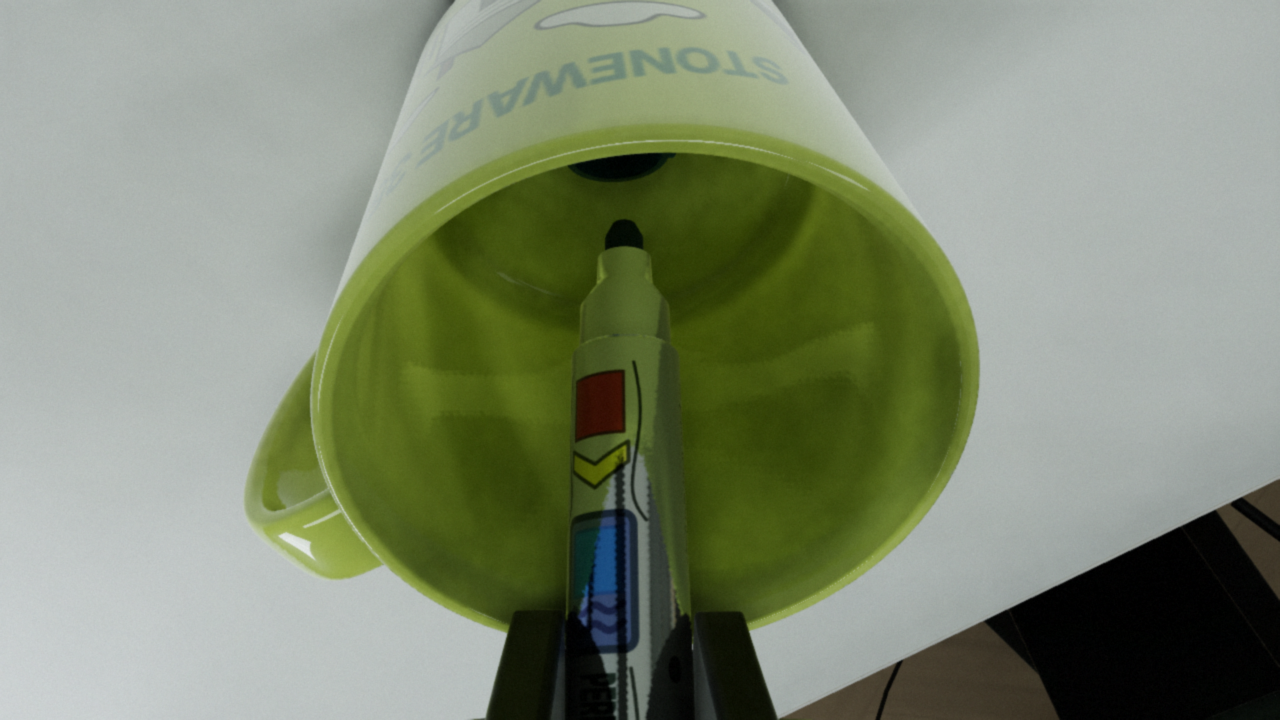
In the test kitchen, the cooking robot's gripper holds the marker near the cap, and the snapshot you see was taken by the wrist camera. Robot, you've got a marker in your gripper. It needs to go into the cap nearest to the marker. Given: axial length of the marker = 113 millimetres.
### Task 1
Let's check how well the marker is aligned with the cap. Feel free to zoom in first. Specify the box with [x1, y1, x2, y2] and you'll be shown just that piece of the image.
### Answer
[460, 80, 840, 460]
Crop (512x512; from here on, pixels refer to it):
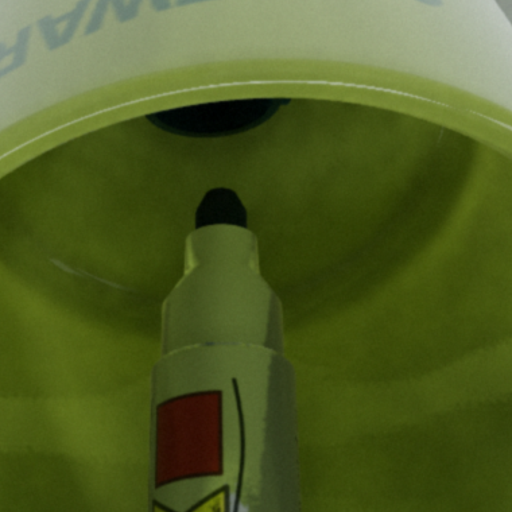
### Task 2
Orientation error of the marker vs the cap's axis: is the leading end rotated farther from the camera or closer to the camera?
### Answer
farther
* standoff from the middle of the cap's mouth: 10.6 mm
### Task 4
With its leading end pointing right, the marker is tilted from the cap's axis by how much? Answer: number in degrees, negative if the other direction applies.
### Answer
3
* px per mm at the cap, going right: 8.0
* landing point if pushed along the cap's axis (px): [214, 115]
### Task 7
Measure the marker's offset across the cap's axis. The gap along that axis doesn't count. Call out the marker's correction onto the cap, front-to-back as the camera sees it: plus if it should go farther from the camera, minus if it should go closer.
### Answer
-3.4 mm
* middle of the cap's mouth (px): [212, 102]
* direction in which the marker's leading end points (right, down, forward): [-0.02, -0.92, 0.39]
